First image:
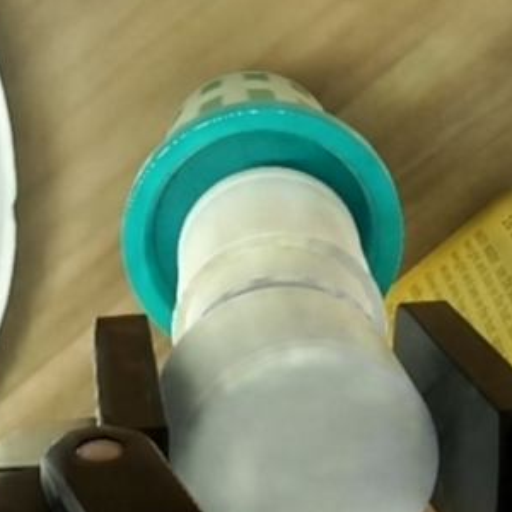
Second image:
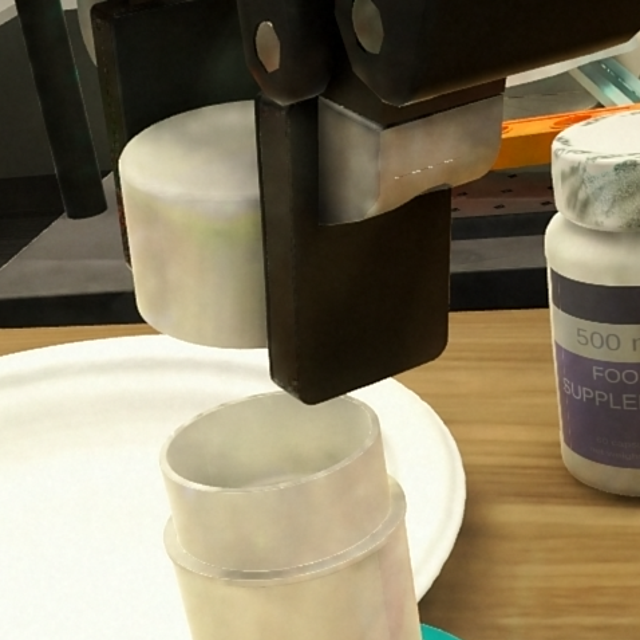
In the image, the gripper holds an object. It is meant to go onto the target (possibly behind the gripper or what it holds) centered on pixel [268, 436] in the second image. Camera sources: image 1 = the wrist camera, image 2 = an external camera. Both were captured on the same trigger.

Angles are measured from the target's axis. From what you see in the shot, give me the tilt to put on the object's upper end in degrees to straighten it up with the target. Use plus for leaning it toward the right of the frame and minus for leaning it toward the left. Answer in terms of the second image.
-5°

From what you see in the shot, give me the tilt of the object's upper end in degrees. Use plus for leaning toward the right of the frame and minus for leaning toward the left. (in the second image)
5°

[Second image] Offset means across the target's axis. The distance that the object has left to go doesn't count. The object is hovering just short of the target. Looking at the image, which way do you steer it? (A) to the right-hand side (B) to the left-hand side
B

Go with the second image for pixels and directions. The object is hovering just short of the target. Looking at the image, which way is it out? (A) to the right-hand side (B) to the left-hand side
A

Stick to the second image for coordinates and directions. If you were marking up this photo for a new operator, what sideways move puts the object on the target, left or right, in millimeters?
Left, 2.9 mm

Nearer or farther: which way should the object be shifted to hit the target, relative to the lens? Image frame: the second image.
Nearer

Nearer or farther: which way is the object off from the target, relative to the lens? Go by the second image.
Farther

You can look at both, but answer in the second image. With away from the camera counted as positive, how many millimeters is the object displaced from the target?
4.1 mm

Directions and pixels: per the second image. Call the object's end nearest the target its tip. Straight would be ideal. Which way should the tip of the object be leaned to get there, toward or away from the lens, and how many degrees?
Toward the lens, 6°

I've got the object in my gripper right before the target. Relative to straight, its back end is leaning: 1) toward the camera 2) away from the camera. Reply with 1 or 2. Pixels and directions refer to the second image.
1
